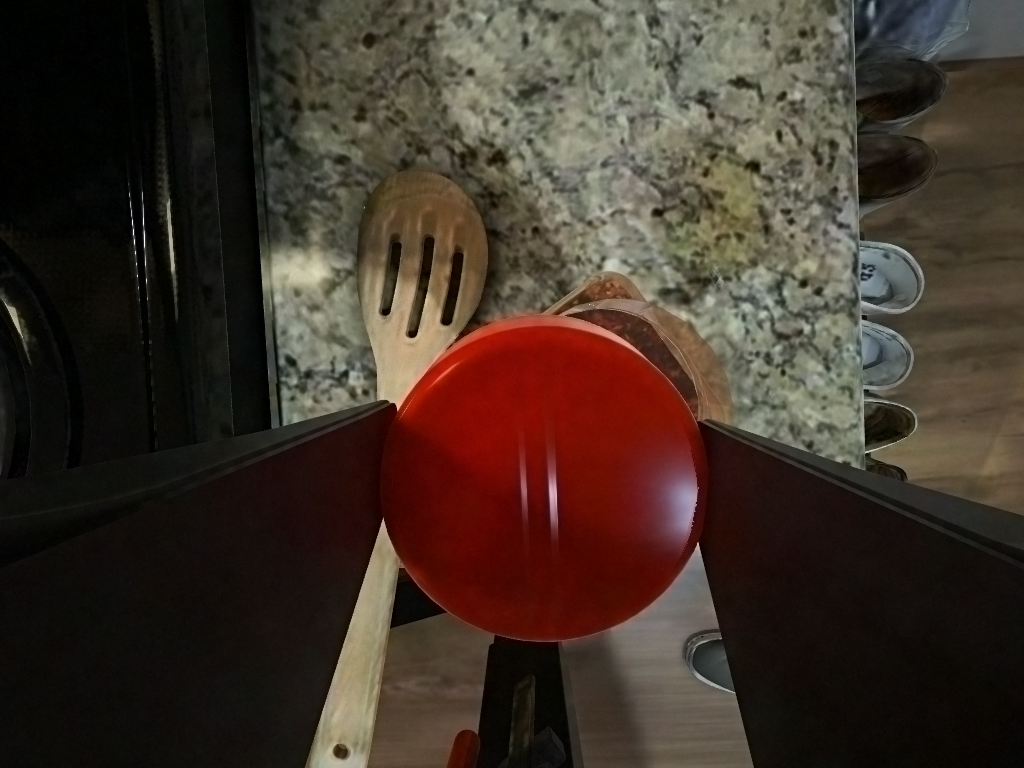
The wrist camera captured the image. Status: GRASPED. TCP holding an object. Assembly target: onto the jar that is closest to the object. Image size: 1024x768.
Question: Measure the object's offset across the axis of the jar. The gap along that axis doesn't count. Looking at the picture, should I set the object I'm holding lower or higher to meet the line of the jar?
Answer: higher
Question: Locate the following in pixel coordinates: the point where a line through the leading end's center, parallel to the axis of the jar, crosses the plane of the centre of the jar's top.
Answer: x=539, y=449
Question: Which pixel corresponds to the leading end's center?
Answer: x=540, y=454
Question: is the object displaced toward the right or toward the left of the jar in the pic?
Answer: toward the left
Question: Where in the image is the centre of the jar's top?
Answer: x=615, y=418
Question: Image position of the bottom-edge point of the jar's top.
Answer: x=614, y=536
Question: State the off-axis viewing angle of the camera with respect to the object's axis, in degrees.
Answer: 18
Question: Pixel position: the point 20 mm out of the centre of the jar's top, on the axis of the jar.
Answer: x=633, y=428
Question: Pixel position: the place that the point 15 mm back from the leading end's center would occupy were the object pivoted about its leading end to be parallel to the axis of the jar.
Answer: x=542, y=468
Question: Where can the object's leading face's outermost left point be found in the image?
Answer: x=401, y=454
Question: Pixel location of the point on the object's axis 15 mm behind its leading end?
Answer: x=542, y=480
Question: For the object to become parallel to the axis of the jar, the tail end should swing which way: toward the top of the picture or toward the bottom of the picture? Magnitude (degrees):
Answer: 8° up
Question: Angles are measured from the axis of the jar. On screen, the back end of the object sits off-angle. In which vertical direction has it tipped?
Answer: Down
